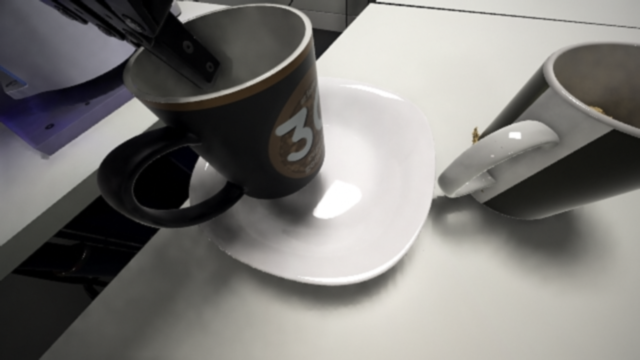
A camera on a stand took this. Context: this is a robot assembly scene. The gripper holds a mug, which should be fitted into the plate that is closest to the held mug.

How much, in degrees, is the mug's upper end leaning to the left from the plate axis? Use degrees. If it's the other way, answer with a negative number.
1
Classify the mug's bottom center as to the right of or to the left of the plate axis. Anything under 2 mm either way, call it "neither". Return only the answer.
Left
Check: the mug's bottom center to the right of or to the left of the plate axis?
Left
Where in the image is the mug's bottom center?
[276, 155]
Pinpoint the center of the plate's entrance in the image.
[316, 147]
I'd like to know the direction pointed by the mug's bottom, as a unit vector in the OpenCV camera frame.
[0.10, 0.50, 0.86]
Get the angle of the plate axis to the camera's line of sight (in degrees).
40°
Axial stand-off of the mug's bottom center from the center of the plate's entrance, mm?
4.1 mm
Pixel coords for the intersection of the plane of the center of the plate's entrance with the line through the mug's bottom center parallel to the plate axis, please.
[277, 158]
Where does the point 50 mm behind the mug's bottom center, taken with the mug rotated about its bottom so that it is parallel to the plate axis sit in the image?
[254, 109]
